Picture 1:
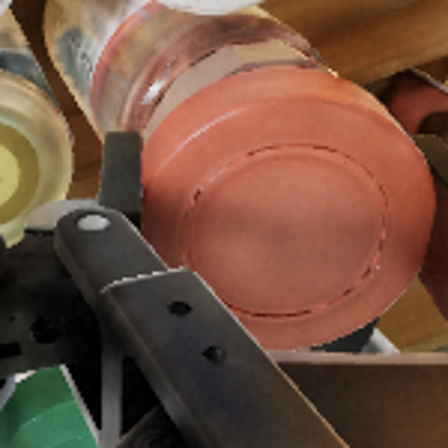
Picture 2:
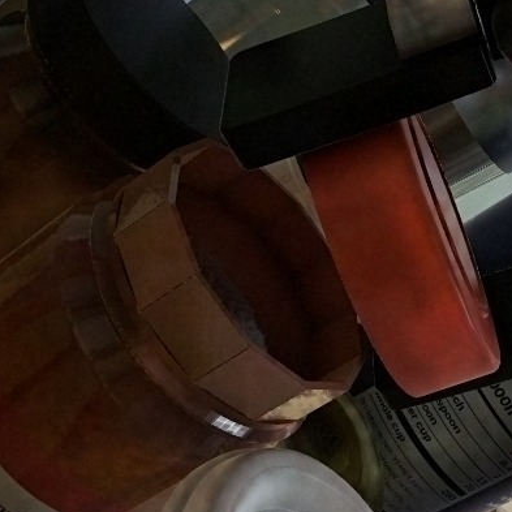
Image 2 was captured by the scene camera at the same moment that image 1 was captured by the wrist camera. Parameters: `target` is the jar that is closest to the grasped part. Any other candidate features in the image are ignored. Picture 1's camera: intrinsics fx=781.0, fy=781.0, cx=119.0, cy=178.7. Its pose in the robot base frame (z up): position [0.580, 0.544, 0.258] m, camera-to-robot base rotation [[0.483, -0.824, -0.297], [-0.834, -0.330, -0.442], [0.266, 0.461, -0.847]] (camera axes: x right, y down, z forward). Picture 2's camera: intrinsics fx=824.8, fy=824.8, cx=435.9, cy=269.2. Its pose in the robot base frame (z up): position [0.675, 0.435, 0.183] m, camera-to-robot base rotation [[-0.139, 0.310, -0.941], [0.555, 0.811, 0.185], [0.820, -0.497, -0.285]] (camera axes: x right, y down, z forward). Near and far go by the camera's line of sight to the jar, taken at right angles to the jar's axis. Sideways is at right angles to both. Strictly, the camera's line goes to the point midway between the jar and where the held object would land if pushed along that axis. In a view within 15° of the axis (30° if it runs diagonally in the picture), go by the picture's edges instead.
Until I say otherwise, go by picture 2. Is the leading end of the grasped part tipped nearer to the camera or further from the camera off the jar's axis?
Nearer
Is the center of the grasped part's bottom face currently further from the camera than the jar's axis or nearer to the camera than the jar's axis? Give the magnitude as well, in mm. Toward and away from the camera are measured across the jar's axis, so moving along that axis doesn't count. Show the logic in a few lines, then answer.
Picture 2: leading end at [364, 239], jar at [278, 262]
Picture 1: leading end at [270, 197], jar at [263, 165]
Let g be the gap along the axis, d the offset away from picture 2's camera, and s the offset downward in picture 2
s ≈ 4.6 mm
In picture 2 it looks 13.8 mm out along the axis: 0.9 g + 0.43 d - 0.01 s = 13.8
In picture 1 it looks -3.3 mm across the axis (right is positive): -0.98 d - 0.22 s = -3.3
Solving: g = 14.3 mm, d = 2.3 mm
Final answer: 2.3 mm further
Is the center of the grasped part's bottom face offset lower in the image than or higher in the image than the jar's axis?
Lower
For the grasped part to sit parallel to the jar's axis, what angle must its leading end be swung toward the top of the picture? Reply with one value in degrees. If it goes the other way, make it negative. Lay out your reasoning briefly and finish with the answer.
Leading end at [364, 239]
10 mm back along its center line: [419, 219]
If it were straight, that would be at [412, 208]
The difference has a component of 12.9 px toward the bottom of the picture
At about 6.08 px/mm, that's 12.9 / 6.08 = 2.1 mm
Its tail end leans asin(2.1 / 10) = 12° that way, so its leading end points toward the top of the picture
Final answer: -12
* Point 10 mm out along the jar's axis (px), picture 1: [283, 187]
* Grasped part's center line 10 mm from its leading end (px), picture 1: [279, 224]
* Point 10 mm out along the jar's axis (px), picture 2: [324, 232]
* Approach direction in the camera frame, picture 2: [-0.82, 0.50, 0.28]
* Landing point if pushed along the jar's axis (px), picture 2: [298, 281]
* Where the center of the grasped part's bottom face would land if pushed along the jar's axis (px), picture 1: [241, 165]
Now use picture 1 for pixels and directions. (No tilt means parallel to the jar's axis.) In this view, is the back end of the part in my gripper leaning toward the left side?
Yes
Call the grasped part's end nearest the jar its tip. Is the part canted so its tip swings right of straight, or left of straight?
Right
